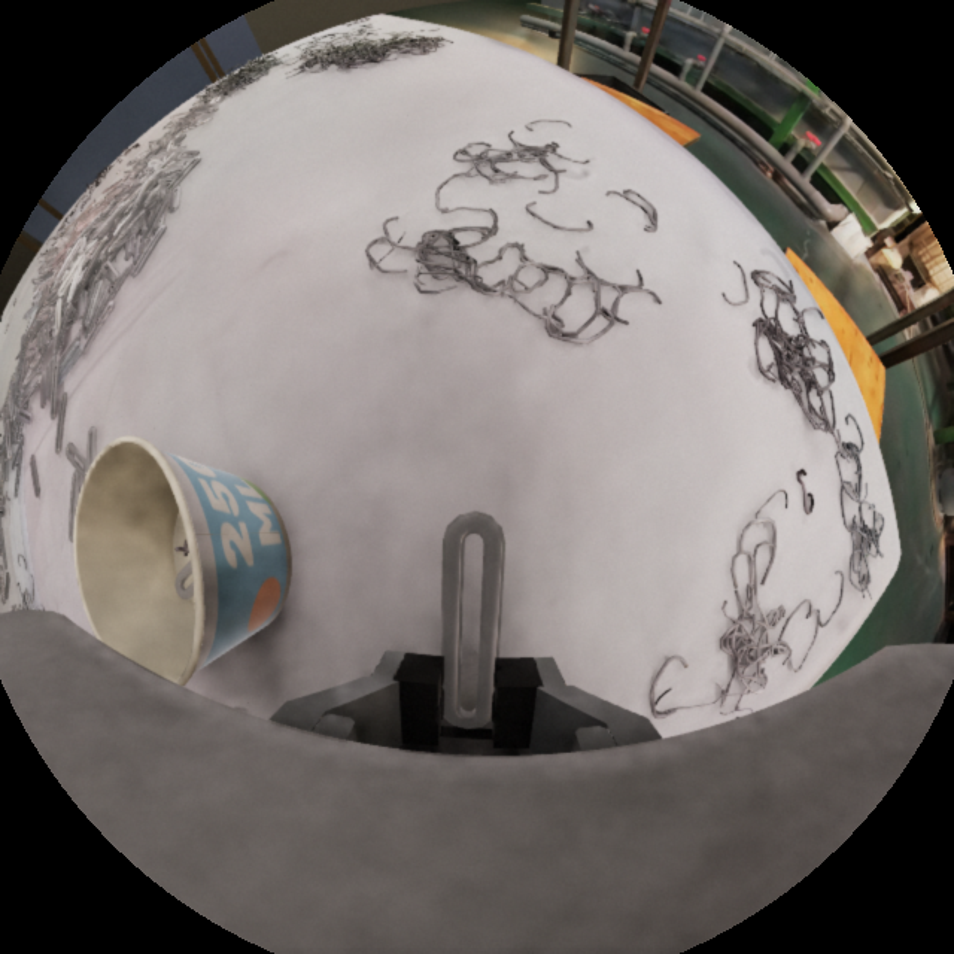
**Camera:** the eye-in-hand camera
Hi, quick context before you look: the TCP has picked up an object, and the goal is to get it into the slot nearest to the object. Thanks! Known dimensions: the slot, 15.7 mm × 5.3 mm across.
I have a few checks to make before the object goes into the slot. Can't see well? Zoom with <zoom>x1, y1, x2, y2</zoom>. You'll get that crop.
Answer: <zoom>350, 530, 590, 770</zoom>
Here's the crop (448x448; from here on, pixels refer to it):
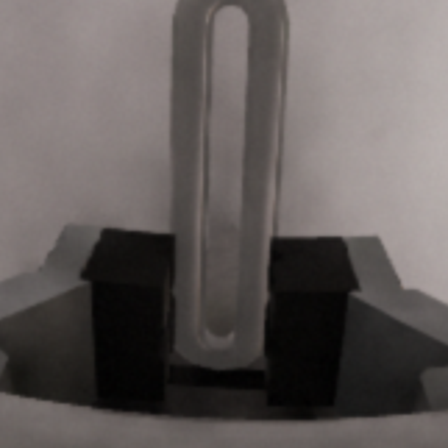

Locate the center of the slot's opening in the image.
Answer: (217, 377)

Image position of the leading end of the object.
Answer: (218, 365)

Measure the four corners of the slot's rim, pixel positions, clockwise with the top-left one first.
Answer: (164, 363), (271, 370), (272, 390), (159, 383)

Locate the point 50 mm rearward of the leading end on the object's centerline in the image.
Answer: (230, 45)

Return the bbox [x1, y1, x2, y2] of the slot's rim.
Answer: [159, 363, 272, 390]

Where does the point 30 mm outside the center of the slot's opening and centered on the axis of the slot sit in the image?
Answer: (225, 192)

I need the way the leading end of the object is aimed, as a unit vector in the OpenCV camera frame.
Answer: [-0.04, 1.00, 0.01]

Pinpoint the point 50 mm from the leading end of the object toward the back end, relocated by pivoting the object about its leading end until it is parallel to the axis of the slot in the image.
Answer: (233, 38)

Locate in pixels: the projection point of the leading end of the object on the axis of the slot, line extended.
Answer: (217, 375)

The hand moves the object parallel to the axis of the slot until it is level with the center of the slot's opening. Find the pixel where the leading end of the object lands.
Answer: (218, 367)

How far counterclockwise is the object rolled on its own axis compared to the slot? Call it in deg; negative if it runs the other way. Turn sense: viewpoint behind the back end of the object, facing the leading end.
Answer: 0

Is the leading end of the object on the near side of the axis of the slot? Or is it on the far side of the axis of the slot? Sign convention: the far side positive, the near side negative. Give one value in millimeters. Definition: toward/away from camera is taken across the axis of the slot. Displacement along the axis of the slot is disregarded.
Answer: 3

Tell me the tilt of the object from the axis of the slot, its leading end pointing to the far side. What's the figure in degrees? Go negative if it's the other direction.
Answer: 6

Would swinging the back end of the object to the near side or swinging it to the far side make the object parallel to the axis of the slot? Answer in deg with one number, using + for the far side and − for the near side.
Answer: 6
